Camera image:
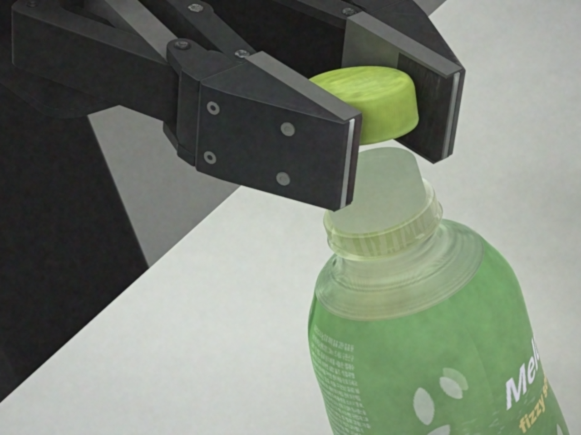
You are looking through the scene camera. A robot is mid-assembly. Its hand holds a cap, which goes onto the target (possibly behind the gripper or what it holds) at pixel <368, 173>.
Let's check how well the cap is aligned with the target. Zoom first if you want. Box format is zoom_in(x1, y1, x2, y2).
zoom_in(260, 40, 460, 240)
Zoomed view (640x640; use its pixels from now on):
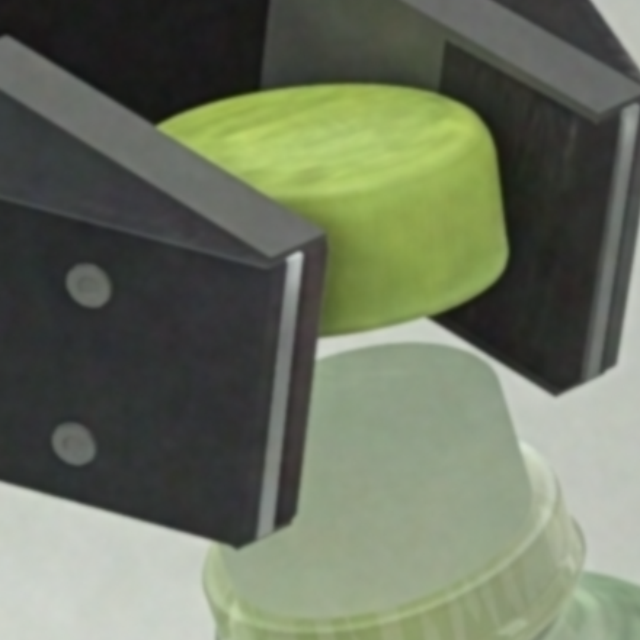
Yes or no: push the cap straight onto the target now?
No. Tilt the cap's tail end 11° to the left and 8° toward the viewer, pivoting on its bottom. Shift the cap 1 mm to the left and 1 mm toward the viewer. Then guide it straight on.
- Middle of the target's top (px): (346, 427)
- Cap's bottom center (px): (315, 274)
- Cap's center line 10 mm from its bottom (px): (303, 156)
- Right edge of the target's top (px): (500, 378)
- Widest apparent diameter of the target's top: 320 px
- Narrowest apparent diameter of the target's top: 152 px
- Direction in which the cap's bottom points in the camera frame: [0.12, 0.92, 0.37]
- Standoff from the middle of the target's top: 14 mm
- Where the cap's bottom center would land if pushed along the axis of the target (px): (361, 417)
